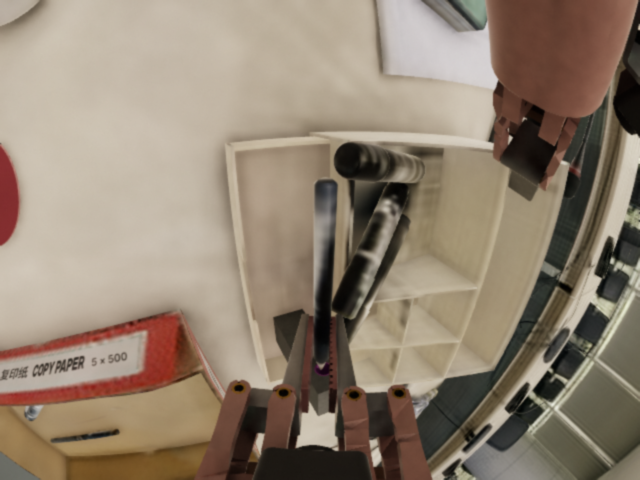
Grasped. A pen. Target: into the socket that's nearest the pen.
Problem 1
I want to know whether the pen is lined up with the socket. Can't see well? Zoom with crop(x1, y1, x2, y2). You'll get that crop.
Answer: crop(260, 310, 360, 410)
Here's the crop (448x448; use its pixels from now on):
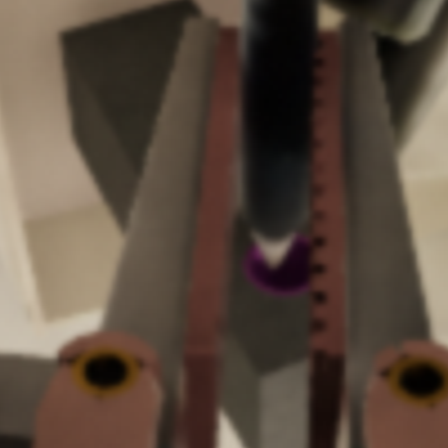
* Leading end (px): (273, 265)
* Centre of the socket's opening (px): (284, 263)
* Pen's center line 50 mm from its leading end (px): (278, 82)
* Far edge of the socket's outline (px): (285, 236)
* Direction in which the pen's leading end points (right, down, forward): [-0.01, 0.82, 0.57]
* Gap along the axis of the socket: 0.3 mm
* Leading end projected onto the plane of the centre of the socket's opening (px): (273, 266)
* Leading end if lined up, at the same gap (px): (284, 262)
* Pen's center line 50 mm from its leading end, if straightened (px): (275, 40)
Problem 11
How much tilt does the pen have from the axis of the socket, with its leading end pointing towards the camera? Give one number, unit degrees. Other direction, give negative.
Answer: -9
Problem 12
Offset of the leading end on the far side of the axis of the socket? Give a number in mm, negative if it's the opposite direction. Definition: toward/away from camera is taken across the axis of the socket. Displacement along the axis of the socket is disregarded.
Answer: -0.6
